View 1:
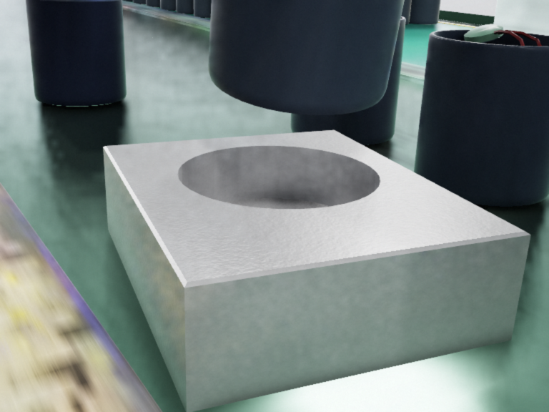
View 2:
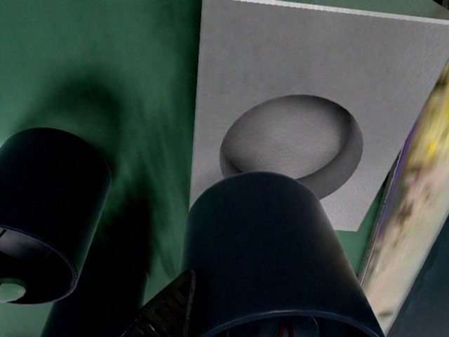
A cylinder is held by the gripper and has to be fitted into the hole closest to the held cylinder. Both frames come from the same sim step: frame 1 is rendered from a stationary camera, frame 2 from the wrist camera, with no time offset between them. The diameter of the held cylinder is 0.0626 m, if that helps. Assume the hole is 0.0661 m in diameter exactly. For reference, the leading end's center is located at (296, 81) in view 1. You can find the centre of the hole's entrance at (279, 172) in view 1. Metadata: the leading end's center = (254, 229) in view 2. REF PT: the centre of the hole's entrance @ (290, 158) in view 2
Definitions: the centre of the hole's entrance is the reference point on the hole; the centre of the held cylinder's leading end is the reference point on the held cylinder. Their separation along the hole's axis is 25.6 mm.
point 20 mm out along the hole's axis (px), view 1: (281, 113)
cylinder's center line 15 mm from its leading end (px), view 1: (301, 39)
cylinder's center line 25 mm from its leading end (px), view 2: (261, 271)
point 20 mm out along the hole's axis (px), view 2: (297, 187)
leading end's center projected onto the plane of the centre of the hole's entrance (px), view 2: (251, 190)
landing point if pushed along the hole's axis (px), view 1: (293, 151)
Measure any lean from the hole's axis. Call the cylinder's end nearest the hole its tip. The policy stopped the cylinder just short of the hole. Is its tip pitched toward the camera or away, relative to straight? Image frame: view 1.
Its tip is pitched away from the camera.
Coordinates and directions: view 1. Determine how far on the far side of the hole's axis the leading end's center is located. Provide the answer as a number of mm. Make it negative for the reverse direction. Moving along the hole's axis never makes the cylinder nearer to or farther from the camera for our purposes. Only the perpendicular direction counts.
26.3
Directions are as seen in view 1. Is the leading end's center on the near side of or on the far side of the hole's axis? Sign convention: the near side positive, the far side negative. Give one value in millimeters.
-26.3
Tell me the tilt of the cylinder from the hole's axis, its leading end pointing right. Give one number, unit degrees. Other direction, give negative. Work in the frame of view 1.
-4.1
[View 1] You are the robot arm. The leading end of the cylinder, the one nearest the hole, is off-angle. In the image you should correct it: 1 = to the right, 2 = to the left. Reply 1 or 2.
1
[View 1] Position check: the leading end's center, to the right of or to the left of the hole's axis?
right
